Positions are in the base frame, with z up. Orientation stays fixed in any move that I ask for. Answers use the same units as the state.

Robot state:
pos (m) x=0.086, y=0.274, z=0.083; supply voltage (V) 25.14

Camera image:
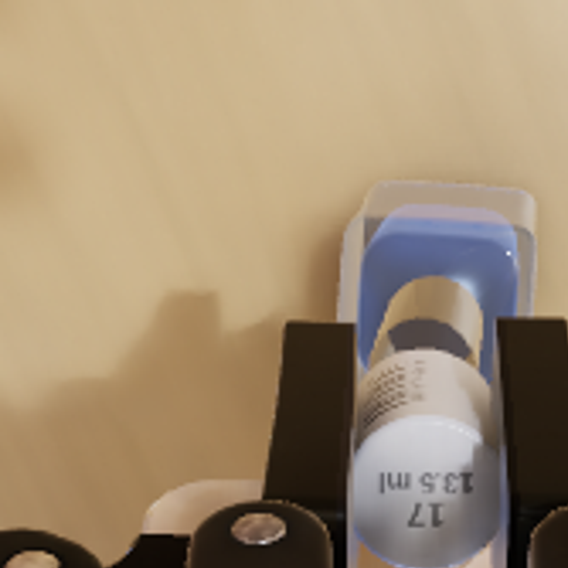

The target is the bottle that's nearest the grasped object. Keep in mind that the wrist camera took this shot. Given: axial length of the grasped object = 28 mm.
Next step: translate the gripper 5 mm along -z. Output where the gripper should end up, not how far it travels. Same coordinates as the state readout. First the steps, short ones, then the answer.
Now at x=0.086, y=0.274, z=0.083
Move by x=0.000, y=0.000, z=-0.005
x: 0.086 + 0.000 = 0.086
y: 0.274 + 0.000 = 0.274
z: 0.083 - 0.005 = 0.078
=> x=0.086, y=0.274, z=0.078
